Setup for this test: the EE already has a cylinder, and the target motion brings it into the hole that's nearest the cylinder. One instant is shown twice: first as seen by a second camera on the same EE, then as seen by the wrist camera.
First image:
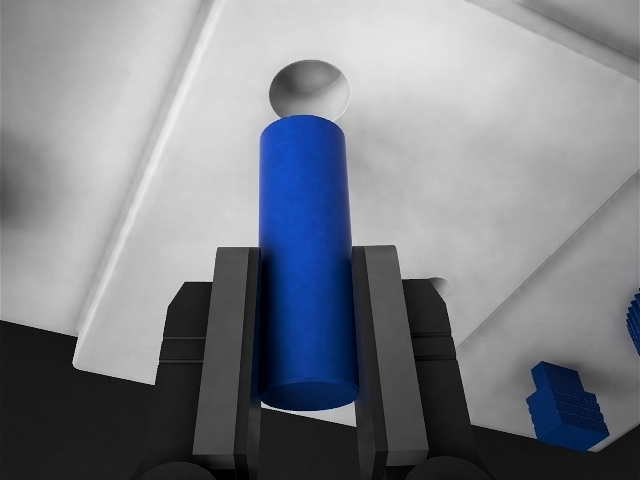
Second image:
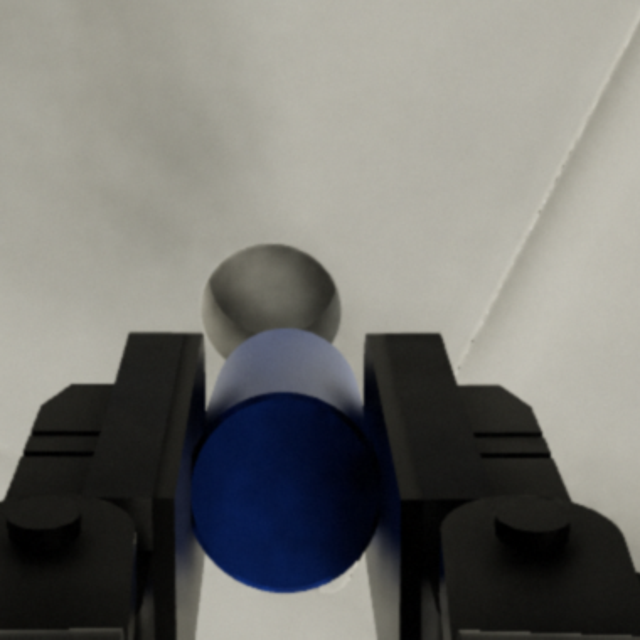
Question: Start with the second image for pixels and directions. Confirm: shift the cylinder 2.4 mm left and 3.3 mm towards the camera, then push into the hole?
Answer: No. Tilt the cylinder's back end 15° away from the camera, pivoting on its leading end. Then make that move, and guide it straight in.
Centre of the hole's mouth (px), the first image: x=309, y=95
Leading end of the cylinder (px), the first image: x=302, y=140
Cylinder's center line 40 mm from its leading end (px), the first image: x=307, y=340
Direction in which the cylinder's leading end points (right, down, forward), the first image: [-0.03, -0.87, 0.49]
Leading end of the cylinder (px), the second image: x=286, y=401
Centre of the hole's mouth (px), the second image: x=270, y=310
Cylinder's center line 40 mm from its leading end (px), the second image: x=284, y=471
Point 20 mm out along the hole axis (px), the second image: x=266, y=374
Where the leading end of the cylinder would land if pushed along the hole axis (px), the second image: x=288, y=337
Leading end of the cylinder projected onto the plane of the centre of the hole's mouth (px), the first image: x=299, y=81
